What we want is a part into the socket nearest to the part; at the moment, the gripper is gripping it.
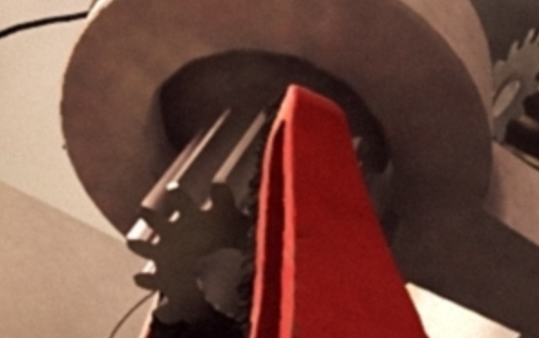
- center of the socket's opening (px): [262, 159]
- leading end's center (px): [289, 200]
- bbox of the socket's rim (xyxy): [141, 48, 391, 250]
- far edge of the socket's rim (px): [238, 244]
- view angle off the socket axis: 40°
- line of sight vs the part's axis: 40°
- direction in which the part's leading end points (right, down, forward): [0.38, -0.56, 0.74]
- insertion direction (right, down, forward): [0.24, -0.64, 0.73]
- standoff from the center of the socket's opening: 3.8 mm
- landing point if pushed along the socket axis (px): [292, 187]

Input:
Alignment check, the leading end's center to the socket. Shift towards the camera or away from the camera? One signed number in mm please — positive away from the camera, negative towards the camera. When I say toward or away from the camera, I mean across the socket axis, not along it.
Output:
-4.4

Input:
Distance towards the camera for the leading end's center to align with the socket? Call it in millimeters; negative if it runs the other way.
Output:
4.4

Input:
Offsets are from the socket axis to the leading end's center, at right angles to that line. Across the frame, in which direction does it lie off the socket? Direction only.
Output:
right

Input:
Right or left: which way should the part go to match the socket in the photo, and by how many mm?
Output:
Left, 6.9 mm

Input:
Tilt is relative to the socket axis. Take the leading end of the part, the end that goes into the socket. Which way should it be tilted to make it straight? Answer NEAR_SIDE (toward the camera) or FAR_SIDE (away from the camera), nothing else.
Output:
NEAR_SIDE

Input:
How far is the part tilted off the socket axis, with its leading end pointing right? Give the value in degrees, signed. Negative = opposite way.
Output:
9

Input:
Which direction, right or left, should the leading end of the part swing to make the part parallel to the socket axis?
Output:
left
